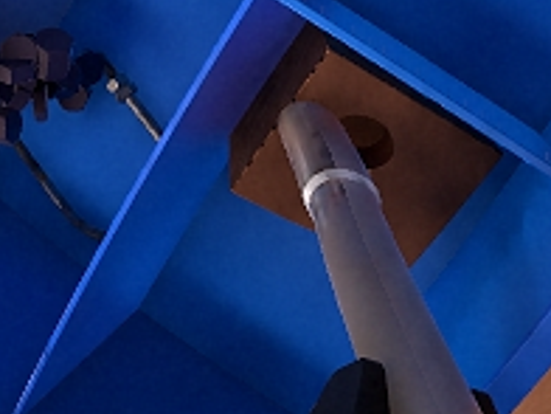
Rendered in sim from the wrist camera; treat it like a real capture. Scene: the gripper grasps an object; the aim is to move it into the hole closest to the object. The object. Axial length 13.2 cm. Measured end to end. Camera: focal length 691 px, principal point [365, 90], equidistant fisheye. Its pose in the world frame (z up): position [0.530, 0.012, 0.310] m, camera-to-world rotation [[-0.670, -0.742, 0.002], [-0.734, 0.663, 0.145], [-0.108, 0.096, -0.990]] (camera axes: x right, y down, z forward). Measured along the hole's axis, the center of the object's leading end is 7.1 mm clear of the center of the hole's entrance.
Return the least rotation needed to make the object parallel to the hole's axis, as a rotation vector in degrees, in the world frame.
[-3, 1, -1]
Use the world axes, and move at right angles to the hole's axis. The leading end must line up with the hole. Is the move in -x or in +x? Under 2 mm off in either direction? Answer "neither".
-x
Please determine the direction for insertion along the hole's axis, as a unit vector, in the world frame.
[0.42, 0.00, -0.91]
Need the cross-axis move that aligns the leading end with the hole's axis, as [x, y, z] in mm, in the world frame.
[-18.0, -5.3, -8.3]
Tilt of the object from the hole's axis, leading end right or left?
left
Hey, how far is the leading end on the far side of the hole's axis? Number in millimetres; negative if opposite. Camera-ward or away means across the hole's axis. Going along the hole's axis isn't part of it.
-15.3
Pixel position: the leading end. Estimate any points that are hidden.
[309, 125]
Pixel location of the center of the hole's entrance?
[361, 142]
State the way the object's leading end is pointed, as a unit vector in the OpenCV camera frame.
[-0.24, -0.37, 0.90]
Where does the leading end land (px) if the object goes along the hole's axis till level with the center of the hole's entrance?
[306, 115]
